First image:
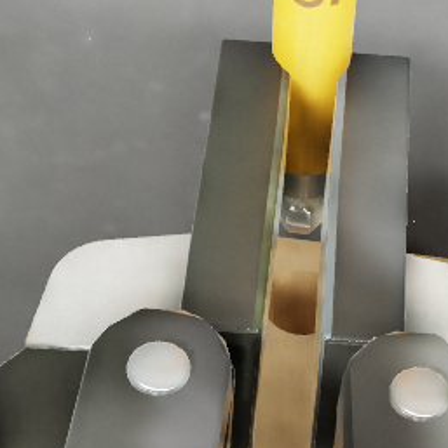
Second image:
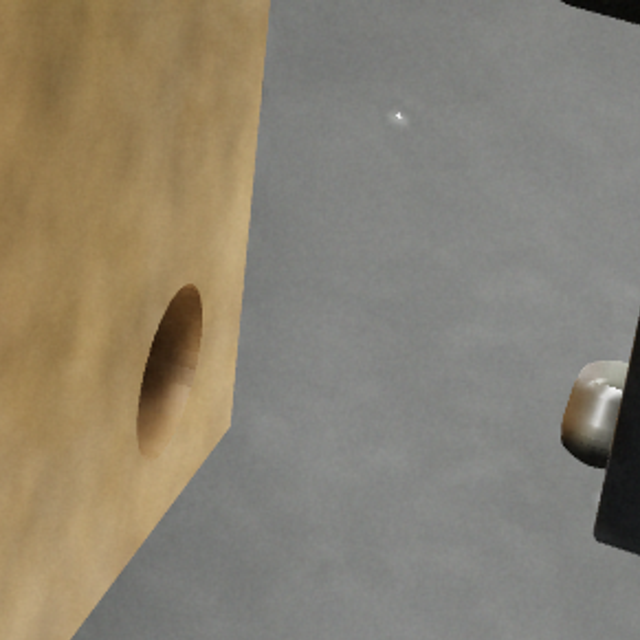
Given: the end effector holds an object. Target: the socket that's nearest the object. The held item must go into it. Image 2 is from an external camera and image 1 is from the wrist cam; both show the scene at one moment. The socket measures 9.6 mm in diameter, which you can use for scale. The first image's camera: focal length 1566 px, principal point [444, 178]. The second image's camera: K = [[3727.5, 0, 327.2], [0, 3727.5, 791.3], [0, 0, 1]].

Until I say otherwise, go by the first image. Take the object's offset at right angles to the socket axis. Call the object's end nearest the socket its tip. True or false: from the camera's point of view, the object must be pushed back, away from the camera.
True
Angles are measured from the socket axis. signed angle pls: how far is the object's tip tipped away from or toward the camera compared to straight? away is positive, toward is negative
-3°
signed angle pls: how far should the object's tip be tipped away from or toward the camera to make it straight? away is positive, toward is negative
+3°
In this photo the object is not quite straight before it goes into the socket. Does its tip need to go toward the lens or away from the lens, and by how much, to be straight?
Away from the lens, 3°
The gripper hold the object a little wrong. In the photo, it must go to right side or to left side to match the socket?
Right side
